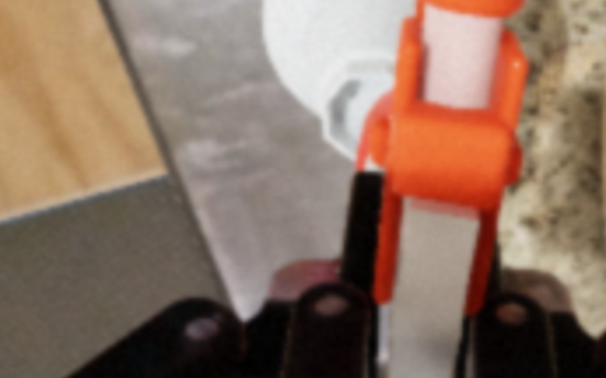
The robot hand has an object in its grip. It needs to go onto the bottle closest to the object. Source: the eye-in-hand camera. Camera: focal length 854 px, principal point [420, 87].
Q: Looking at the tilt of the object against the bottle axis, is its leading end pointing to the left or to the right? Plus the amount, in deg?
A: right, 2°
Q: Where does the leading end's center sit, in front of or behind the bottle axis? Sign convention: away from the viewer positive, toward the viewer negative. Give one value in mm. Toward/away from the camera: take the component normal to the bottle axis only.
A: -2.9
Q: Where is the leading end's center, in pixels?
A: [427, 142]
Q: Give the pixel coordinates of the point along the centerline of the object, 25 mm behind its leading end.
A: [426, 189]
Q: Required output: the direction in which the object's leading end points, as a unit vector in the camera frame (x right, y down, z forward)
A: [0.02, -0.36, 0.93]
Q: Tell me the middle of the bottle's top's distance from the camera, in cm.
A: 23.1 cm
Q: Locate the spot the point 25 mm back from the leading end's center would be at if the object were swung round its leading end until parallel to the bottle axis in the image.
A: [430, 189]
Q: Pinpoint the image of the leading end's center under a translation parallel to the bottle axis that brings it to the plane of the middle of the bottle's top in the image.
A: [425, 108]
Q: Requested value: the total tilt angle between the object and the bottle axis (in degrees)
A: 2°
